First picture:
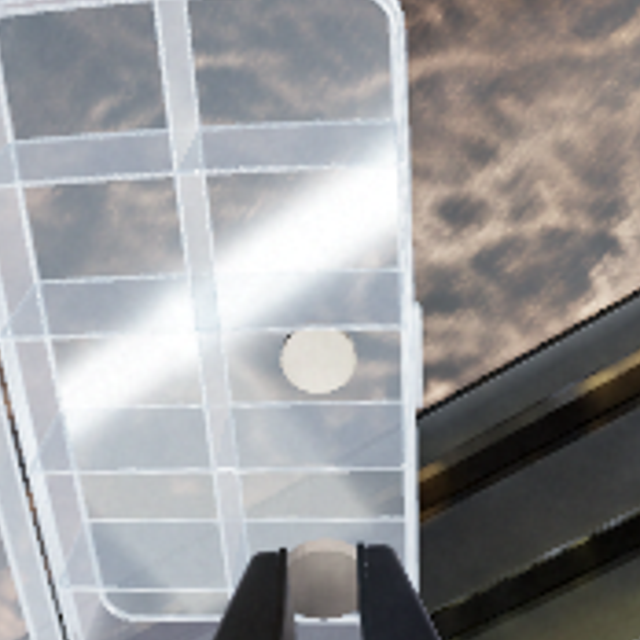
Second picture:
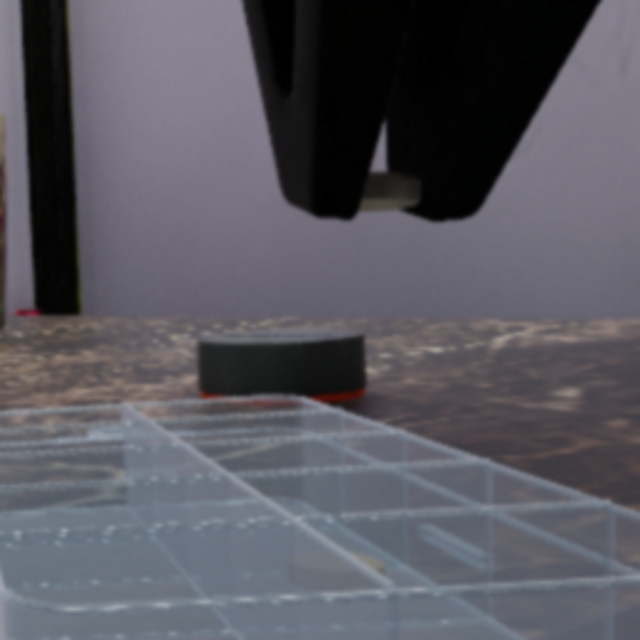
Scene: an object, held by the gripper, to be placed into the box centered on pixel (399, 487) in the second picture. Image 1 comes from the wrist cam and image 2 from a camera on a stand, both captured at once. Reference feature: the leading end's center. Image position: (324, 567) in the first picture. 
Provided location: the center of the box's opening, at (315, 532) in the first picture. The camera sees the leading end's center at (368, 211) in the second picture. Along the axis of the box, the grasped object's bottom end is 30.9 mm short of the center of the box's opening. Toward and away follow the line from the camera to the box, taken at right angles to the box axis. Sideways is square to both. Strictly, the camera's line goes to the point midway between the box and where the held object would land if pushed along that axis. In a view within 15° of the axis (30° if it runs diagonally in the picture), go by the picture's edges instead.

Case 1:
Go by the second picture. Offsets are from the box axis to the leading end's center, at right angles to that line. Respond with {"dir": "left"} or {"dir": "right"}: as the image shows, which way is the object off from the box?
{"dir": "left"}
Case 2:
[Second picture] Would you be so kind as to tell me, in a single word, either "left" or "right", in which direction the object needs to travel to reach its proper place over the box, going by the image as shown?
right
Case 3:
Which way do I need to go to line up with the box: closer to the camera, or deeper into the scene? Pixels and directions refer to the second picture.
Closer to the camera.
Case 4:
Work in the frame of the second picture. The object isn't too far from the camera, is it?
Yes, it is.
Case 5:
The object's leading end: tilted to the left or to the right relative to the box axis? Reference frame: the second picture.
Left
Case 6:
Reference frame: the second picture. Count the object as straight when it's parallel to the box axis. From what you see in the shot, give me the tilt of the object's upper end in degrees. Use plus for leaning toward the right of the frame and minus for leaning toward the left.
5°
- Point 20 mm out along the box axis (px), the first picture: (307, 614)
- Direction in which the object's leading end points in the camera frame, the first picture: [0.00, -0.59, 0.81]
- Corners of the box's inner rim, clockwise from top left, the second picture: (232, 475), (486, 461), (603, 503), (296, 518)
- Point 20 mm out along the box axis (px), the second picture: (395, 307)
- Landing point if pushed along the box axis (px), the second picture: (374, 458)
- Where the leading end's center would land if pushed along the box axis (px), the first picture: (335, 439)
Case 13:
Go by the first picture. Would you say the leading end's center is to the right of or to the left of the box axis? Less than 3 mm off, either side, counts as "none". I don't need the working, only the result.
none
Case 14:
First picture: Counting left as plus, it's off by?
-1.7 mm
